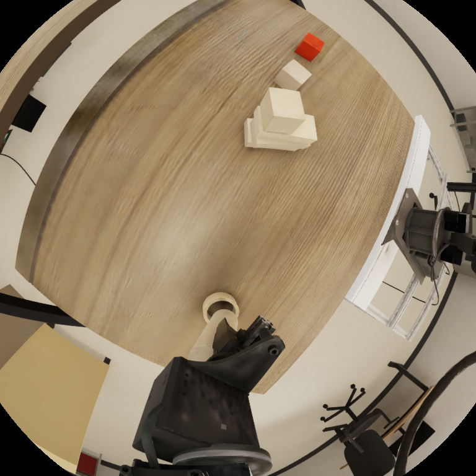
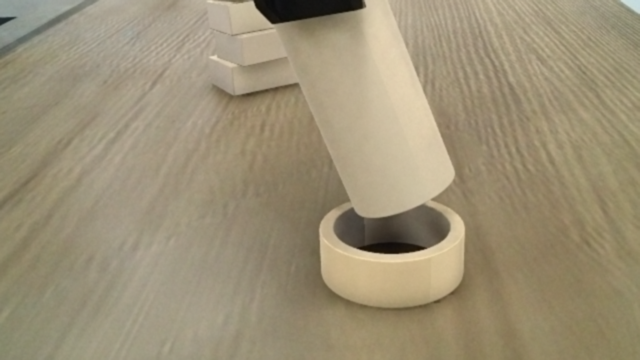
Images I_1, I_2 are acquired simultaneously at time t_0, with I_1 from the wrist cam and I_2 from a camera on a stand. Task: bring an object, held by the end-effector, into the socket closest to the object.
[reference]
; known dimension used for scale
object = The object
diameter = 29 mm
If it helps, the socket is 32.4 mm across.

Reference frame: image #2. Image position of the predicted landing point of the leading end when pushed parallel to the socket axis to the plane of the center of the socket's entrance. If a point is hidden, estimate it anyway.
(404, 228)
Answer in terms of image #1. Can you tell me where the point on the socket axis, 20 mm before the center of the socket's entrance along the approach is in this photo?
(224, 323)
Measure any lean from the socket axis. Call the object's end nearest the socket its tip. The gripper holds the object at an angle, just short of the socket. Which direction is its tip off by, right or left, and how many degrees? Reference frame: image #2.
Right, 21 degrees
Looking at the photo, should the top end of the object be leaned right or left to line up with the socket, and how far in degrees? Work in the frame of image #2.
Right, 21°
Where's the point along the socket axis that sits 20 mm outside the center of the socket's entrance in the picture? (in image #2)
(390, 159)
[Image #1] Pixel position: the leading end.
(224, 321)
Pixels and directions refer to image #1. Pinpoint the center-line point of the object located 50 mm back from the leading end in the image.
(217, 340)
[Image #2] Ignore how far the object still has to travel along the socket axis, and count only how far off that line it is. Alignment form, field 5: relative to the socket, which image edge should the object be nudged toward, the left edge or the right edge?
Left edge
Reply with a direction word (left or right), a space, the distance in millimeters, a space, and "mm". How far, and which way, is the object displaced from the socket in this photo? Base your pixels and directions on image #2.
right 3.7 mm
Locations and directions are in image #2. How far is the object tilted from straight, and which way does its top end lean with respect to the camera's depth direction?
3 degrees, top end away from the camera
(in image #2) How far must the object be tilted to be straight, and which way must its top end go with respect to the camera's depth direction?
3 degrees, top end toward the camera
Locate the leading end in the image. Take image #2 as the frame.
(404, 191)
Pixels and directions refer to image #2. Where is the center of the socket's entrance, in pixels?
(391, 224)
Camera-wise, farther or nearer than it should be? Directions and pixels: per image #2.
Nearer
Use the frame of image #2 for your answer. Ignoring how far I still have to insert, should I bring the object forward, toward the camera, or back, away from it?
I should bring it back.
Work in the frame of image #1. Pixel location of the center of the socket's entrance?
(221, 313)
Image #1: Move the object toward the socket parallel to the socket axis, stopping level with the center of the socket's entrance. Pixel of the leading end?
(223, 316)
